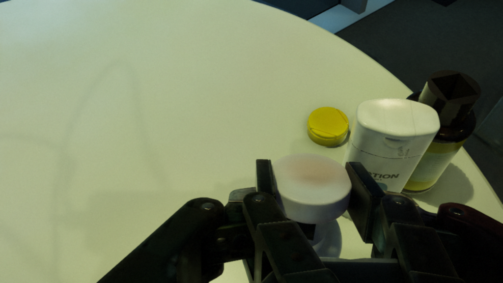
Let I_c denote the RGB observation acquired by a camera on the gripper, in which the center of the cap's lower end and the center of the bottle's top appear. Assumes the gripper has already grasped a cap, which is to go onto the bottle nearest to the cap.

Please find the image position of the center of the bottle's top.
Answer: (297, 218)
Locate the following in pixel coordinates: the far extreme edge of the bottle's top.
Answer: (301, 191)
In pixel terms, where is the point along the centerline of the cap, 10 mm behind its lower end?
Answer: (309, 179)
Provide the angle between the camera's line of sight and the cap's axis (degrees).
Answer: 50
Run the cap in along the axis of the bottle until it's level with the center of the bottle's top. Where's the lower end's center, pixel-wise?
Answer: (303, 219)
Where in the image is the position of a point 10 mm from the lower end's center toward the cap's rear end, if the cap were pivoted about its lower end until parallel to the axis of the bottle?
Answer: (308, 184)
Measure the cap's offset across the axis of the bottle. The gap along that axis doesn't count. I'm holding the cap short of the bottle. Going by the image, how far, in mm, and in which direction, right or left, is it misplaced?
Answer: 3.5 mm, right
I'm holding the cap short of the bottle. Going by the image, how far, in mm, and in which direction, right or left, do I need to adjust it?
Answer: 3.5 mm, left
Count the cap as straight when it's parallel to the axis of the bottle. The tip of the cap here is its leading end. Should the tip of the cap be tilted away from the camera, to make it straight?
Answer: Yes
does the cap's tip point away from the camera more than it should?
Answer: no
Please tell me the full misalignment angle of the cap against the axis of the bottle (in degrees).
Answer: 21
